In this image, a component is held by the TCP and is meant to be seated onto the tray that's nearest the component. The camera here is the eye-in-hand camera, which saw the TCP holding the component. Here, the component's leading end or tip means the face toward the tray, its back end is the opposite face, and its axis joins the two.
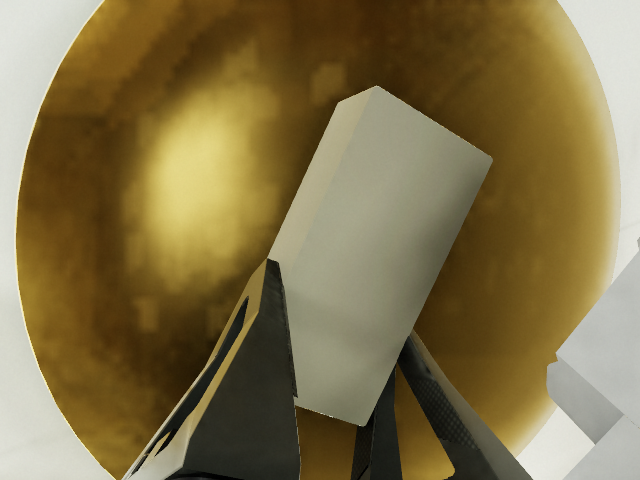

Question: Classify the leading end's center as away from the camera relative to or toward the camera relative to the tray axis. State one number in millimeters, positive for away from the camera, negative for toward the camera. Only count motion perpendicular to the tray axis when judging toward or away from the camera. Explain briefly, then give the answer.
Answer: Leading end at (337, 248), tray at (369, 253)
Gap along the axis ≈ 2.3 mm
Pushed straight on, it lands at (335, 247)
Its miss has a component of 33.8 px toward the camera
Scale that way ≈ 2.15 px/mm
Offset = 33.8 / 2.15 = 15.7 mm
=> -15.7

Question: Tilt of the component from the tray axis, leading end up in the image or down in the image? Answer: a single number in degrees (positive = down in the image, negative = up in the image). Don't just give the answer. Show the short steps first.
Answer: Leading end at (337, 248)
30 mm back along its center line: (371, 264)
If it were straight, that would be at (371, 262)
The difference has a component of 1.9 px down in the image
At about 2.98 px/mm, that's 1.9 / 2.98 = 0.6 mm
Its back end leans asin(0.6 / 30) = 1° that way, so its leading end points up in the image
=> -1

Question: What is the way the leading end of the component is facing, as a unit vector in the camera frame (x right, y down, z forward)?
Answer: [-0.34, -0.16, 0.93]

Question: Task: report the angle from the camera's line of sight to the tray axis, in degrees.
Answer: 29

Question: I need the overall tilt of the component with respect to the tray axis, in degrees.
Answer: 1
